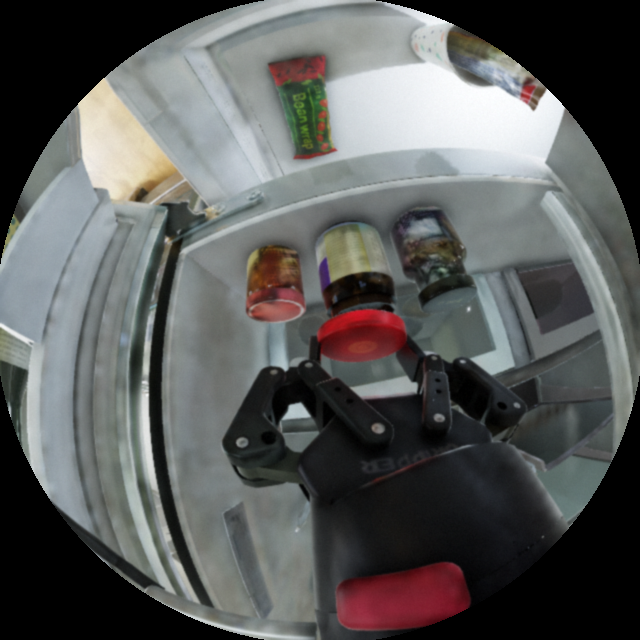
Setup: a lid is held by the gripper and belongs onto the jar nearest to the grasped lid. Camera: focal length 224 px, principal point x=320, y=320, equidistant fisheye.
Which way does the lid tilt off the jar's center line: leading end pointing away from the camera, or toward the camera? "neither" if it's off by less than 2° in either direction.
Away

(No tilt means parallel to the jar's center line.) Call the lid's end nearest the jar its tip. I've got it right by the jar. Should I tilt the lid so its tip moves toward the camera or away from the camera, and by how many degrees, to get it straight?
Tip toward the camera, 10.8°

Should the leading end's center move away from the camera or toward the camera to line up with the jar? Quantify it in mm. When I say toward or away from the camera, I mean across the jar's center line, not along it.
Hard to tell from this view: somewhere between 23.0 mm away and 34.0 mm away. A closer look or another angle would help.

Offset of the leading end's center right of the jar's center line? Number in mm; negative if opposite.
-4.5

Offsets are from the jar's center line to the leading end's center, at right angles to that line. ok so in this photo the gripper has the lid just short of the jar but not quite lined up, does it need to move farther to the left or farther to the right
farther to the right
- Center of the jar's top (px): x=363, y=316
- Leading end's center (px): x=361, y=333
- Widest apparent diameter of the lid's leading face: 88 px
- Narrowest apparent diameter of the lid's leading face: 41 px
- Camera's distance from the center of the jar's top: 19.9 cm
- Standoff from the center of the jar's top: 23.4 mm
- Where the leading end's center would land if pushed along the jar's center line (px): x=355, y=304
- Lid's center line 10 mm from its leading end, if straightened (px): x=363, y=346
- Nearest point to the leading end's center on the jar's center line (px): x=368, y=341
